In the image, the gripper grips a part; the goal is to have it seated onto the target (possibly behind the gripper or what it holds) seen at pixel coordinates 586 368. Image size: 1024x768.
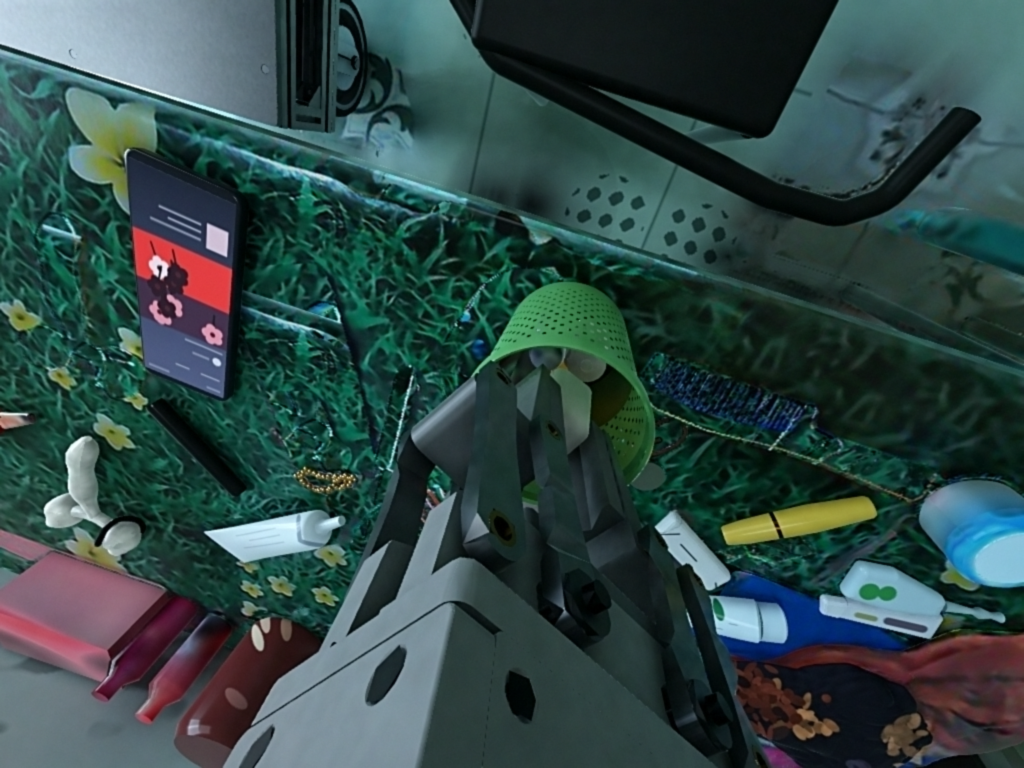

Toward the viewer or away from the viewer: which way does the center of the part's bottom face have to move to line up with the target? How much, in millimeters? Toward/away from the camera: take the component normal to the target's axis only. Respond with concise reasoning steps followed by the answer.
Leading end at [563, 392], target at [586, 368]
Gap along the axis ≈ 28.4 mm
Pushed straight on, it lands at [567, 366]
Its miss has a component of 1.3 px toward the viewer
Scale that way ≈ 1.73 px/mm
Offset = 1.3 / 1.73 = 0.8 mm
So: Away, 0.8 mm
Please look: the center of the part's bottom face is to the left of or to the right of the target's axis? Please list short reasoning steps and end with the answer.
Leading end at [563, 392], target at [586, 368]
Gap along the axis ≈ 28.4 mm
Pushed straight on, it lands at [567, 366]
Its miss has a component of 19.3 px to the left
Scale that way ≈ 1.94 px/mm
Offset = 19.3 / 1.94 = 9.9 mm
So: Left
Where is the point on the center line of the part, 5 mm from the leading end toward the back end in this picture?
[563, 397]
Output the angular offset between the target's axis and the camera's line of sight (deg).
25°
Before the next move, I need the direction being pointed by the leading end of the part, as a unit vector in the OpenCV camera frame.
[0.19, -0.47, 0.86]
